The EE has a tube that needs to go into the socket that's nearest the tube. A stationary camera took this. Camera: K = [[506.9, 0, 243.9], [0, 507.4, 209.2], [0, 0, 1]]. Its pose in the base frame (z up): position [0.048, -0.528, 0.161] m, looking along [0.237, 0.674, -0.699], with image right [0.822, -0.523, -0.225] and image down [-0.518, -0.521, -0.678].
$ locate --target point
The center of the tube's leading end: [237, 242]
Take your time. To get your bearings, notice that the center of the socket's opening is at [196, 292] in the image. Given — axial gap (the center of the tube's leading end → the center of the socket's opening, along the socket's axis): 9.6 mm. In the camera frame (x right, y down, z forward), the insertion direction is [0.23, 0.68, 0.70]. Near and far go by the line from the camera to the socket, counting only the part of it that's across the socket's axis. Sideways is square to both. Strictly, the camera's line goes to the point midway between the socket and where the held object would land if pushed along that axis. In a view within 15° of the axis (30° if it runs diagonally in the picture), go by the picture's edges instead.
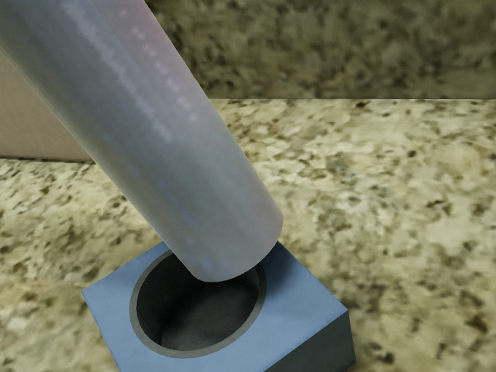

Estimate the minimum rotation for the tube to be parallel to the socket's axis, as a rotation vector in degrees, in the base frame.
[17, 10, 0]
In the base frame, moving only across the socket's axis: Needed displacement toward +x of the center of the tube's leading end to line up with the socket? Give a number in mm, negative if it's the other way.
-18.5
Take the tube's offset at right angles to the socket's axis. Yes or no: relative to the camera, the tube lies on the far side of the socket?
Yes
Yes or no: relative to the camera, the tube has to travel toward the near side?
Yes
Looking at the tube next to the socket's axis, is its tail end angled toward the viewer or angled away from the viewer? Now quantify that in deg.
15° away
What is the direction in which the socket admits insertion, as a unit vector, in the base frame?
[0.00, 0.00, -1.00]
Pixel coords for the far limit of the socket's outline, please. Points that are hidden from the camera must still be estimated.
[180, 249]
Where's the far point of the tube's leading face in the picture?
[226, 216]
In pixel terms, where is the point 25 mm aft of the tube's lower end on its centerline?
[193, 184]
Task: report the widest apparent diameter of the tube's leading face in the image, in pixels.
109
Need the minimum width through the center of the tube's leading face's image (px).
59
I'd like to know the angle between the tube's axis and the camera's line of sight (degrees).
57
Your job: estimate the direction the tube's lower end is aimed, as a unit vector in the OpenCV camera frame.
[0.50, 0.70, 0.50]
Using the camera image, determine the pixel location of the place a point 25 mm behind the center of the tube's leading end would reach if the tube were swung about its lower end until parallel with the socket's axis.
[216, 185]
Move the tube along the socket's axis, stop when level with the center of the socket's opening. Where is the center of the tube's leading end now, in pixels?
[243, 260]
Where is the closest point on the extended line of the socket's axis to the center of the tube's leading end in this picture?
[187, 274]
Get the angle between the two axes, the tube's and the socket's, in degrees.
20
